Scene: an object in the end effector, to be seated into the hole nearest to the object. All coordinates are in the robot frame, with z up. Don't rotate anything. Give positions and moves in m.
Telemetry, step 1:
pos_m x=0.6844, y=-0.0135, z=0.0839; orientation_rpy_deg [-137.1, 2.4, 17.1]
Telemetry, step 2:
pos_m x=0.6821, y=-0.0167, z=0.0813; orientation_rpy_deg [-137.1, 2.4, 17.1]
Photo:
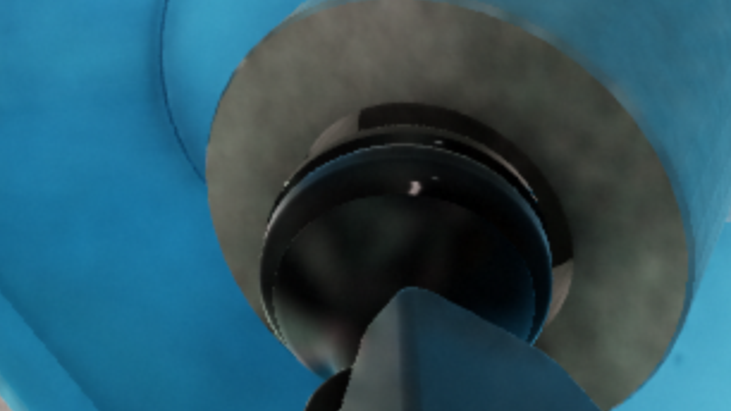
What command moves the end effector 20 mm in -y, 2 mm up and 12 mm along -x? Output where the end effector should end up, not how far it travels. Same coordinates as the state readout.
x=0.6701, y=-0.0367, z=0.0833

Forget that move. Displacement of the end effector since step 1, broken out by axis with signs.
x=-0.0023, y=-0.0032, z=-0.0026

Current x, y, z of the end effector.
x=0.6821, y=-0.0167, z=0.0813
